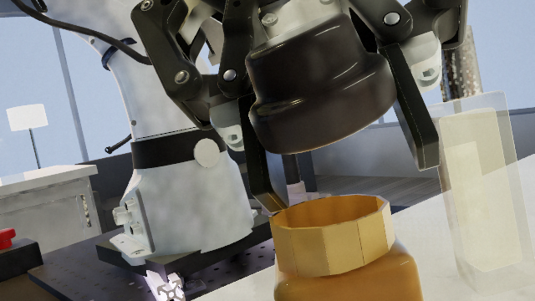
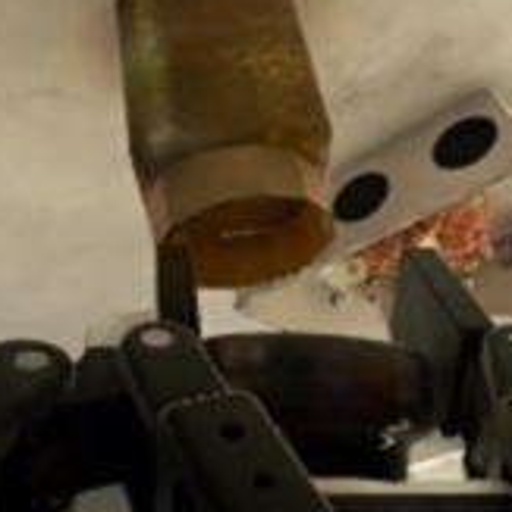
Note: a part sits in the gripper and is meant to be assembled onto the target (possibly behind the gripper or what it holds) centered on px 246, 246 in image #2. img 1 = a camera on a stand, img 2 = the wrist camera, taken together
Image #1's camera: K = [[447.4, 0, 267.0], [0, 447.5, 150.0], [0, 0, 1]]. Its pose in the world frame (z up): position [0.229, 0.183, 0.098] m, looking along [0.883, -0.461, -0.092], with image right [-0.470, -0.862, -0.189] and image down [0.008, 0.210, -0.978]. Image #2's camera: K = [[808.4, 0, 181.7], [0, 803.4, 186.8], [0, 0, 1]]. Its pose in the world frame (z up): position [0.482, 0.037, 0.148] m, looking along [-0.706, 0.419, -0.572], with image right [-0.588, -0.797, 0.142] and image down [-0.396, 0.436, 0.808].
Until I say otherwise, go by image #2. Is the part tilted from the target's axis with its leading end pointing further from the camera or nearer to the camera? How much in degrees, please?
Nearer, 12.0°
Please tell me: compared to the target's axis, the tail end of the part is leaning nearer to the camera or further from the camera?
Further
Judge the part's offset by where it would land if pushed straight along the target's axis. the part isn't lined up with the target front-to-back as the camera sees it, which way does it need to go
back, away from the camera
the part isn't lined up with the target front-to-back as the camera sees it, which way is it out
forward, toward the camera
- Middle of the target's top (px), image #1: x=327, y=209
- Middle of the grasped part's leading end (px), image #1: x=329, y=123
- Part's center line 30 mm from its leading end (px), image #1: x=293, y=36
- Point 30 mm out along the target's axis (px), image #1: x=310, y=118
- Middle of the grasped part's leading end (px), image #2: x=304, y=351
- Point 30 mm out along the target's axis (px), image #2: x=275, y=379
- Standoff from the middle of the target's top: 27.1 mm
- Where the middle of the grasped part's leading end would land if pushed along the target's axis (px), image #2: x=274, y=231
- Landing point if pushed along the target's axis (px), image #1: x=344, y=203
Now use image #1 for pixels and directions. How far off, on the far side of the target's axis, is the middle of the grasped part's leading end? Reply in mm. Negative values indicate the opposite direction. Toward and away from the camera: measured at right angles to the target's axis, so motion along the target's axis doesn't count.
4.7
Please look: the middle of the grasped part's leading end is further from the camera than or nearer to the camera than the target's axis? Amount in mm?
Further, 4.7 mm
